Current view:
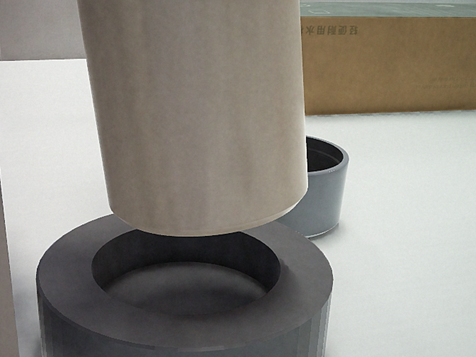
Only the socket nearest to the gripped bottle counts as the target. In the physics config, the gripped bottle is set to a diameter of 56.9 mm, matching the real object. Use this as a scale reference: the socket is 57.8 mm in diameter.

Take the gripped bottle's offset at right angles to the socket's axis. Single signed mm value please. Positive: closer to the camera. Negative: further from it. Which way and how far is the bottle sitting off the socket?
5

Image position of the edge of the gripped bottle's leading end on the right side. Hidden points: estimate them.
[303, 191]

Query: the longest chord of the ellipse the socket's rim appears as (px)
189 px

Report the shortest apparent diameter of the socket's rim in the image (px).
92 px

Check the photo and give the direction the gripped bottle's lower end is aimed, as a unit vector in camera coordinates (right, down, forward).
[0.08, 0.93, 0.36]

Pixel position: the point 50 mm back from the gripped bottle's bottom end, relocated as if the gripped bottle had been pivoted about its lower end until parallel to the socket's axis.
[215, 23]

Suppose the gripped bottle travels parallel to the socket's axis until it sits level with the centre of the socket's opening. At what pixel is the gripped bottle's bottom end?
[207, 270]

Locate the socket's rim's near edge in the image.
[184, 314]

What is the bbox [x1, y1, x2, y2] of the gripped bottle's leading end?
[114, 169, 304, 238]

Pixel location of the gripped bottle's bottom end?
[209, 199]

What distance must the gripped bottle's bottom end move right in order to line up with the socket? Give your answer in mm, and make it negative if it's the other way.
-6

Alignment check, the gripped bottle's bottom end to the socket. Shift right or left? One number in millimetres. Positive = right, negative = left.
-6

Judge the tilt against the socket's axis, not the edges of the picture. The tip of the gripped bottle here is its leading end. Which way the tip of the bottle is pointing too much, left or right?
It points too much to the right.

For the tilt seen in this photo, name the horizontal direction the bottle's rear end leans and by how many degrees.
Left, 7°

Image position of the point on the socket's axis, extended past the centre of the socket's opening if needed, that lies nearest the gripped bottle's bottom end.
[188, 192]

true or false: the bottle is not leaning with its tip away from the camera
true

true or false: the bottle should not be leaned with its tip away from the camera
false

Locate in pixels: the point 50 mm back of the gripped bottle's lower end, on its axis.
[191, 22]

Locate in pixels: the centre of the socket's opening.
[186, 263]

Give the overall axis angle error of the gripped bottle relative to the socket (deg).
8°
